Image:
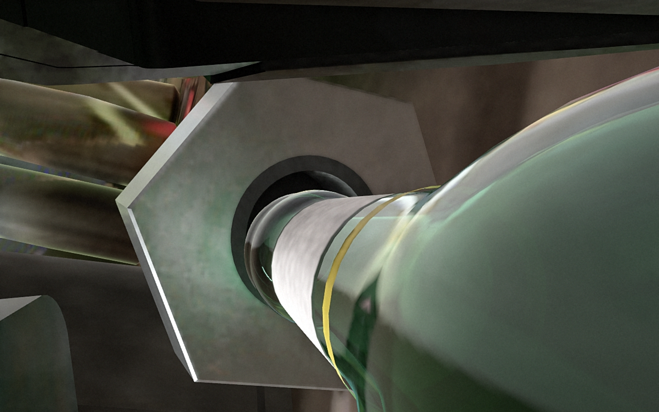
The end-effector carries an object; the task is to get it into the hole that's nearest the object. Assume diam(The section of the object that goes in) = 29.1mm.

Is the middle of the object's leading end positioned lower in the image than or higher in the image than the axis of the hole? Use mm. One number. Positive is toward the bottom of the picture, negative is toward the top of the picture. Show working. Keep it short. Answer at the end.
Leading end at [296, 249], hole at [309, 235]
Gap along the axis ≈ 0.7 mm
Pushed straight in, it lands at [295, 249]
Its miss has a component of 17.0 px toward the bottom of the picture
Scale that way ≈ 4.28 px/mm
Offset = 17.0 / 4.28 = 4.0 mm
Answer: 4.0

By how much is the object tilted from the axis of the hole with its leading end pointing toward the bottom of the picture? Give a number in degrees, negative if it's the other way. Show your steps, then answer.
Leading end at [296, 249]
50 mm back along its center line: [395, 289]
If it were straight, that would be at [396, 289]
The difference has a component of 0.7 px toward the bottom of the picture
At about 5.96 px/mm, that's 0.7 / 5.96 = 0.1 mm
Its tail end leans asin(0.1 / 50) = 0° that way
Answer: 0

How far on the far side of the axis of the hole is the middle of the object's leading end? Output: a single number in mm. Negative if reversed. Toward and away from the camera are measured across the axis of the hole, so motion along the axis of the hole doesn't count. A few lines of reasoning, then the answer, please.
Leading end at [296, 249], hole at [309, 235]
Gap along the axis ≈ 0.7 mm
Pushed straight in, it lands at [295, 249]
Its miss has a component of 8.2 px to the near side
Scale that way ≈ 3.97 px/mm
Offset = 8.2 / 3.97 = 2.1 mm
Answer: -2.1

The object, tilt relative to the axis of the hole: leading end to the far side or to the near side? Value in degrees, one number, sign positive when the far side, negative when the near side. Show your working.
If it were straight, the object would be seen about 21° from end-on
It's seen about 21° from end-on
Its tail end leans 21 - 21 = 0°
Answer: 0
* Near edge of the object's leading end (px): [246, 231]
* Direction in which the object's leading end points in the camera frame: [-0.37, -0.08, 0.92]
